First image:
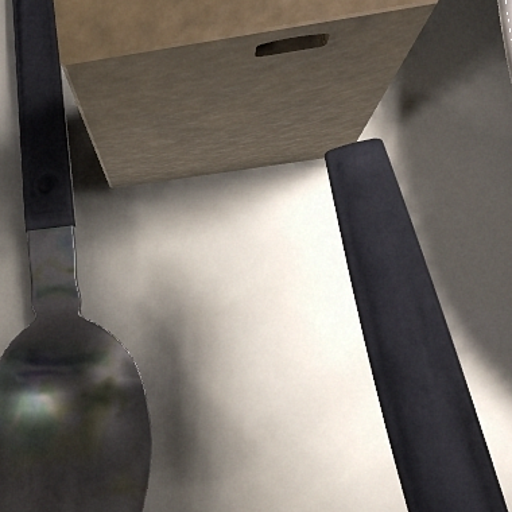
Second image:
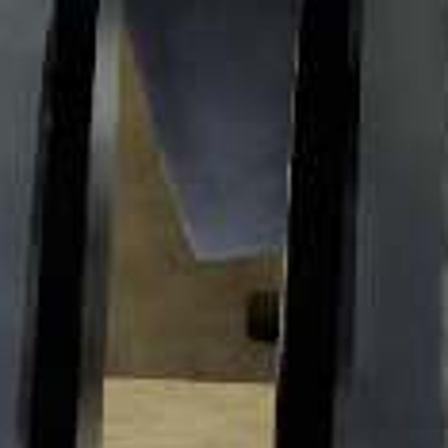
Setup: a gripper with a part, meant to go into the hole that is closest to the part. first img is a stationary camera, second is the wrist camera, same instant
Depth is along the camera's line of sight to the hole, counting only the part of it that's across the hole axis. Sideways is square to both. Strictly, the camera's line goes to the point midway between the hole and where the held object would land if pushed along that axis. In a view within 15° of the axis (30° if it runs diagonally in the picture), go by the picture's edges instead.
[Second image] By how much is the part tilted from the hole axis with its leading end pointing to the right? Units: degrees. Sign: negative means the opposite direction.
1
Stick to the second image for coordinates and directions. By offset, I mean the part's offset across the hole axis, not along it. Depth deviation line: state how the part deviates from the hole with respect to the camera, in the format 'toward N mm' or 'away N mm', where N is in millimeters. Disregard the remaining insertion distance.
away 0.8 mm
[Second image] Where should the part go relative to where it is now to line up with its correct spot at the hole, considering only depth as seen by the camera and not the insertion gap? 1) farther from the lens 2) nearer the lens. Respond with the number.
2
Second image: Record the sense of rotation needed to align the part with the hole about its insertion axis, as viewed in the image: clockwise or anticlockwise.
clockwise
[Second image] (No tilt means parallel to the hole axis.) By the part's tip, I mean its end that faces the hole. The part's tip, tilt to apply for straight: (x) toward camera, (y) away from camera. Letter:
x
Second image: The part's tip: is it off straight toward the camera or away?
Away, by 11°.
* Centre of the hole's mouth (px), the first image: (291, 44)
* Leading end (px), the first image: (351, 144)
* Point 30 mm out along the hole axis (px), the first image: (324, 219)
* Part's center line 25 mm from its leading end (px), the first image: (392, 290)
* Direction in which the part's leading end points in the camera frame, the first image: [-0.09, -0.91, 0.41]
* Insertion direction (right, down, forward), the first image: [-0.10, -0.97, 0.24]
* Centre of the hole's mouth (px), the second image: (308, 321)
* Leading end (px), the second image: (244, 238)
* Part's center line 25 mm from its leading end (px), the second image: (240, 181)
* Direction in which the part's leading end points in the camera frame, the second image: [0.02, 0.28, 0.96]
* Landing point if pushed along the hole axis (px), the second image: (240, 306)
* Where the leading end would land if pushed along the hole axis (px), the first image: (331, 41)
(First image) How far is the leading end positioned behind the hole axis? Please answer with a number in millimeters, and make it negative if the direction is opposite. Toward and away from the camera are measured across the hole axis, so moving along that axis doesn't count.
2.4
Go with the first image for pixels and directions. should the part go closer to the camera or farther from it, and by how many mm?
closer to the camera, 2.4 mm
